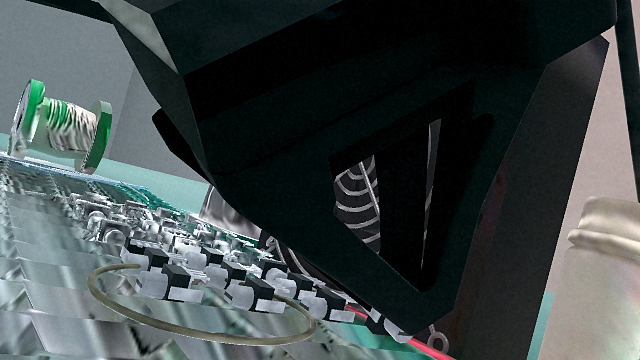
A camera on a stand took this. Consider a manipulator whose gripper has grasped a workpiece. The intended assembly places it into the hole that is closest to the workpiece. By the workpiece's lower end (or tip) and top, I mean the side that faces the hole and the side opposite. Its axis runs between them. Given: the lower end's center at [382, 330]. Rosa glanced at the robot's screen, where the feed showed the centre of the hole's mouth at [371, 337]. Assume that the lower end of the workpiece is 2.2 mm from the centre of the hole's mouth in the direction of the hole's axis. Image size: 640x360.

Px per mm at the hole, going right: 3.8
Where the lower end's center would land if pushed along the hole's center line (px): [380, 338]
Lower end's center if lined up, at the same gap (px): [373, 329]
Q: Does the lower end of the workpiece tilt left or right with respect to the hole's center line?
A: Left
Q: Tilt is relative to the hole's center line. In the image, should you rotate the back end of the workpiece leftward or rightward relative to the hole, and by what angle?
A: Leftward, 9°
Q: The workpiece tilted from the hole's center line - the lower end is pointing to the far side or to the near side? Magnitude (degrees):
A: Far side, 12°
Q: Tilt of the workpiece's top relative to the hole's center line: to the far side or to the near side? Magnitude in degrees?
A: Near side, 12°
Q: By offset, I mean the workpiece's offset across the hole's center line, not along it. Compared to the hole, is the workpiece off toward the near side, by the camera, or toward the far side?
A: Toward the far side, 2.5 mm.
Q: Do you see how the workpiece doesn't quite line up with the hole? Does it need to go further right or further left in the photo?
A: It needs to go further left.
